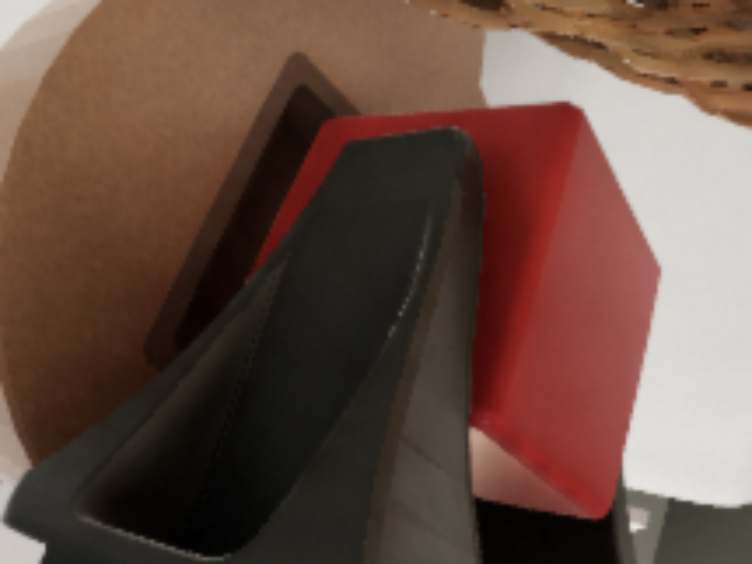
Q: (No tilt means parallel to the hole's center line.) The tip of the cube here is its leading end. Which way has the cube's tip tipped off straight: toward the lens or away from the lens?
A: Toward the lens, by 4°.
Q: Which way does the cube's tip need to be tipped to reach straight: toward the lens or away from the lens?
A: Away from the lens, by 4°.
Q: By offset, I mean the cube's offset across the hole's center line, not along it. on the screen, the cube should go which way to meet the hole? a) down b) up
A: b
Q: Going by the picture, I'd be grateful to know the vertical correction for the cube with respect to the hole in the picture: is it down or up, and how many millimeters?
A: Up, 4.9 mm
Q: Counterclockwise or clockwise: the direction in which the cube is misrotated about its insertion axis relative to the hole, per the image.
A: clockwise
